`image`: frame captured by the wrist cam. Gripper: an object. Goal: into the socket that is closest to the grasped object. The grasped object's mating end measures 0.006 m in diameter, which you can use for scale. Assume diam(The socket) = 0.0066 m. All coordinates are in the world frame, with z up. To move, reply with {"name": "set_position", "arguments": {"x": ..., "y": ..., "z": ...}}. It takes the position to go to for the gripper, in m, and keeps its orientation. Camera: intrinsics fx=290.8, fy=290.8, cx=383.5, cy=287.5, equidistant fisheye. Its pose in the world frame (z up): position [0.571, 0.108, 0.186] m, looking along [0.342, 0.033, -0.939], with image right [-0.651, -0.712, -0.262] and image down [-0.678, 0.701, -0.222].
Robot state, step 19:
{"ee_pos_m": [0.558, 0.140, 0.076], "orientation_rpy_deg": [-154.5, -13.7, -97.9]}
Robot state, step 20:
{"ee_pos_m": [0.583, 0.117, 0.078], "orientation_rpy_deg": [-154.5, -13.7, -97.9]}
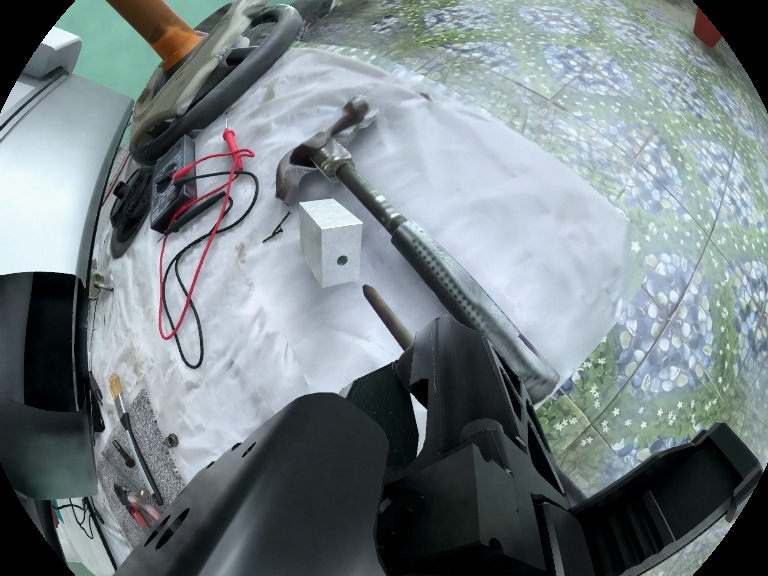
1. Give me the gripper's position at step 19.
[0.558, 0.140, 0.076]
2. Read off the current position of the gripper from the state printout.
[0.583, 0.117, 0.078]
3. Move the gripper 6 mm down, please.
{"name": "set_position", "arguments": {"x": 0.583, "y": 0.117, "z": 0.072}}
